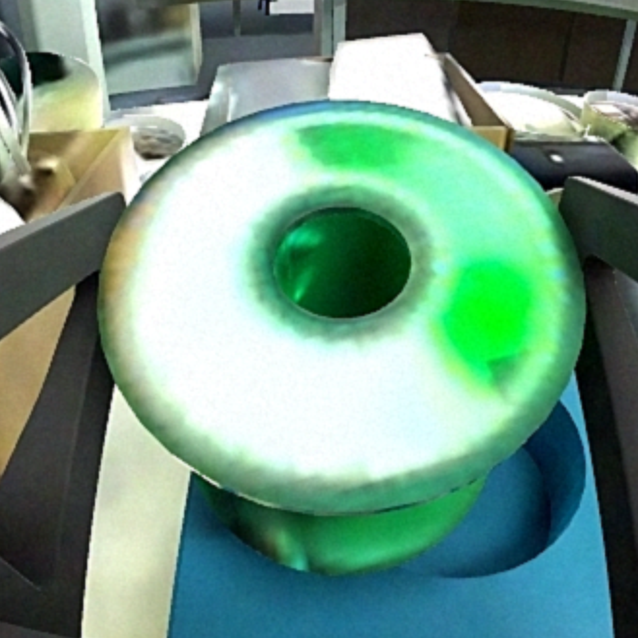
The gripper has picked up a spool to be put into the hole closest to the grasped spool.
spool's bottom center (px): (340, 421)
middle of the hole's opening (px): (451, 445)
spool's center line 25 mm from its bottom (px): (341, 383)
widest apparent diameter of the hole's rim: 279 px
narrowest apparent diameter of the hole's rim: 230 px
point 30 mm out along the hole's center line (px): (471, 377)
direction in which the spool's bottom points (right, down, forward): [-0.03, 0.54, 0.84]
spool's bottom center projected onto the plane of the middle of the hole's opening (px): (340, 448)
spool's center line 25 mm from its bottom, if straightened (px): (342, 357)

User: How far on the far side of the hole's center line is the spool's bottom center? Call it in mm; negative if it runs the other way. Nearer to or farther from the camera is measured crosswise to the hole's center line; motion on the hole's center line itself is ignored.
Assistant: -7

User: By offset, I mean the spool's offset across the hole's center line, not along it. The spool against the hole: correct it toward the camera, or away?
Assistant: away

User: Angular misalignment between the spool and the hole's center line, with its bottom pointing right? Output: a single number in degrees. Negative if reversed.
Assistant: -3

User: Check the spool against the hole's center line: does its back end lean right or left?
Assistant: right

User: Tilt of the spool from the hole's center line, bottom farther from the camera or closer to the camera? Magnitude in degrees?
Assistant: 16 deg farther
